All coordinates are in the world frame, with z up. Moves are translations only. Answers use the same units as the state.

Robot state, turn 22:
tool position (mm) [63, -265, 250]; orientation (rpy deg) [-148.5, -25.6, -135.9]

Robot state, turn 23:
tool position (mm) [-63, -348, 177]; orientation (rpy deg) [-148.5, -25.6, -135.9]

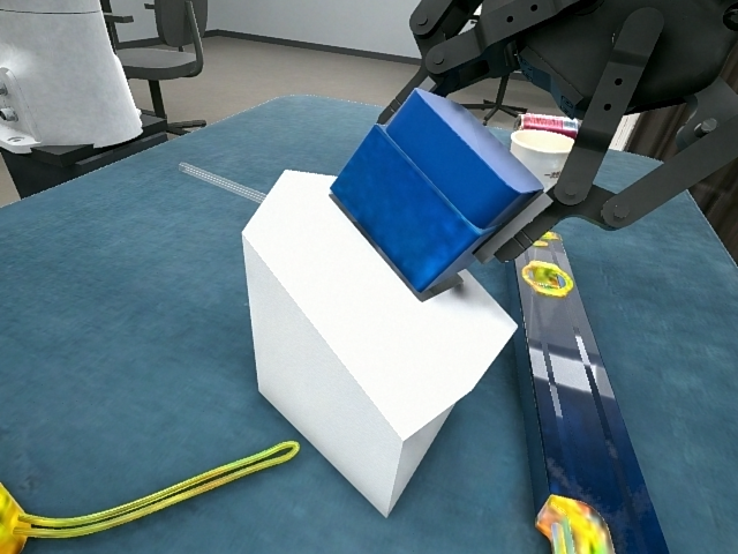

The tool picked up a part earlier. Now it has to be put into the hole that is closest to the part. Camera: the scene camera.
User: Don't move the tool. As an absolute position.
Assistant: [-63, -348, 177]
